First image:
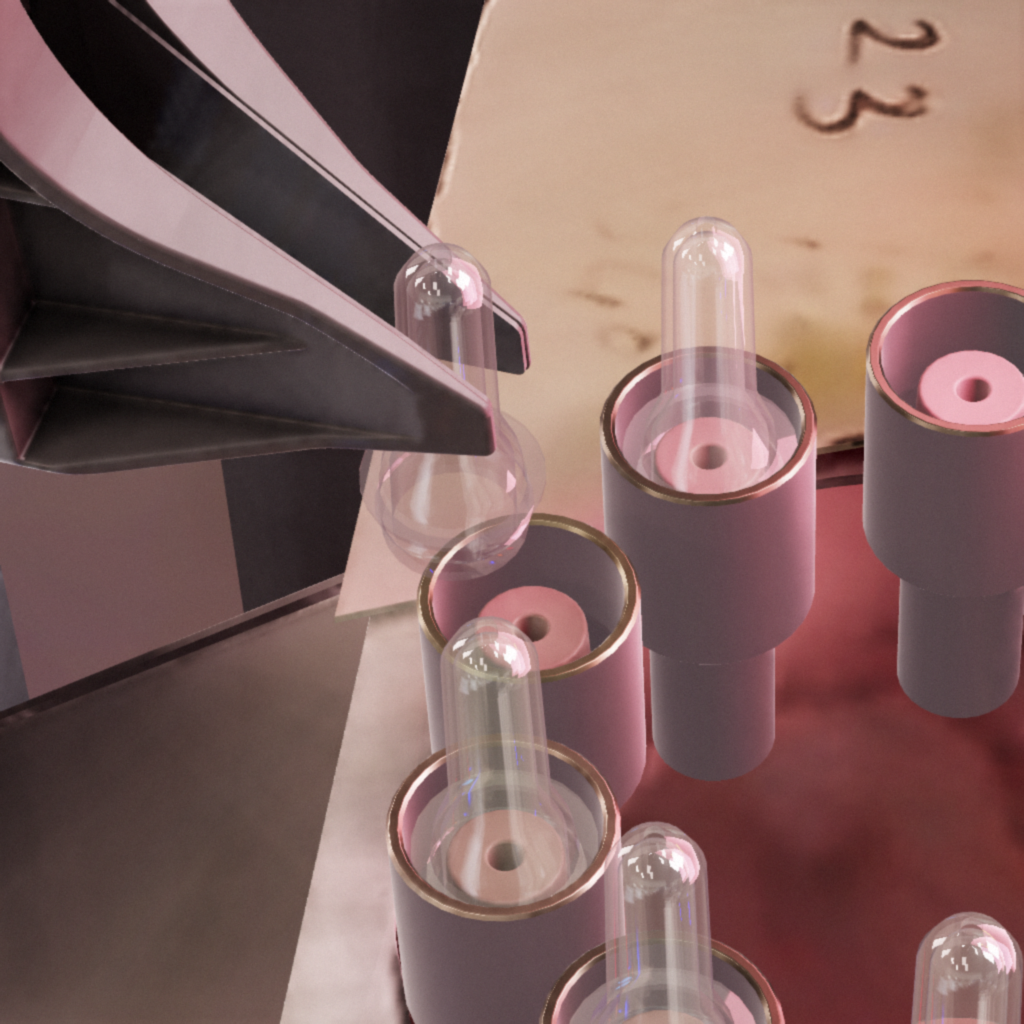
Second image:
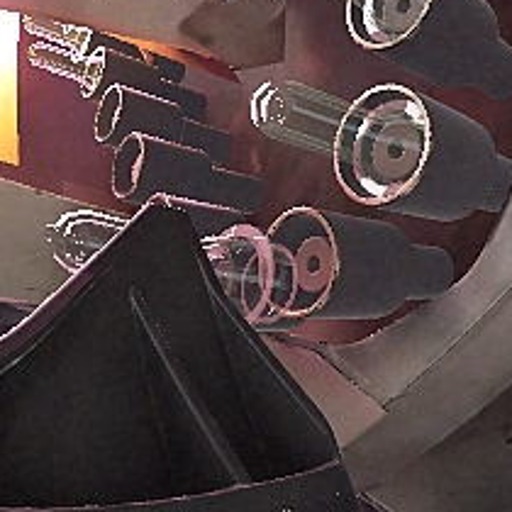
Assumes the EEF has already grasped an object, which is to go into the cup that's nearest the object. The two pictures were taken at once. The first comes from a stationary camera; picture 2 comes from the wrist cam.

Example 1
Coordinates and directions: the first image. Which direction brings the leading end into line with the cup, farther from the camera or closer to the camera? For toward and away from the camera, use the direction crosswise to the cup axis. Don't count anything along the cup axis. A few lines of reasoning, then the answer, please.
The first image: leading end at (455, 522), cup at (528, 594)
The second image: leading end at (267, 283), cup at (294, 262)
Let g be the gap along the axis, d the offset away from the first image's camera, and s the offset to the right in the first image
s ≈ -11.5 mm
In the first image it looks 13.2 mm out along the axis: 0.65 g + 0.76 d + 0.01 s = 13.2
In the second image it looks 7.2 mm across the axis (down is positive): 0.86 d - 0.52 s = 7.2
Solving: g = 18.8 mm, d = 1.4 mm
Answer: Closer
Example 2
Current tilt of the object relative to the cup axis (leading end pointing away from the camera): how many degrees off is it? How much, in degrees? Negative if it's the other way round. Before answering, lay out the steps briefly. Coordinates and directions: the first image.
Leading end at (455, 522)
50 mm back along its center line: (444, 333)
If it were straight, that would be at (437, 317)
The difference has a component of 15.7 px closer to the camera
At about 4.43 px/mm, that's 15.7 / 4.43 = 3.5 mm
Its tail end leans asin(3.5 / 50) = 4° that way, so its leading end points farther from the camera
Answer: +4
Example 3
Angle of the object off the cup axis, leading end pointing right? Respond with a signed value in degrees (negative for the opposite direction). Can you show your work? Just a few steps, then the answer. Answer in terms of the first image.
Leading end at (455, 522)
50 mm back along its center line: (444, 333)
If it were straight, that would be at (437, 317)
The difference has a component of 6.4 px right
At about 6.19 px/mm, that's 6.4 / 6.19 = 1.0 mm
Its tail end leans asin(1.0 / 50) = 1° that way, so its leading end points left
Answer: -1
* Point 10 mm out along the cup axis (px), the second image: (272, 260)
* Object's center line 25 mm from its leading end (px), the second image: (200, 270)
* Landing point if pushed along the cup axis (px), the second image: (311, 286)
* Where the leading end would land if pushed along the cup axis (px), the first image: (461, 593)
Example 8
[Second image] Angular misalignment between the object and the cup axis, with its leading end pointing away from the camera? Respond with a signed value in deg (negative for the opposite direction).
+1
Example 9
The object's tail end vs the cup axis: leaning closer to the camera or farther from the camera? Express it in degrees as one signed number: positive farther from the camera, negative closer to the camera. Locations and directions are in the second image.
-1
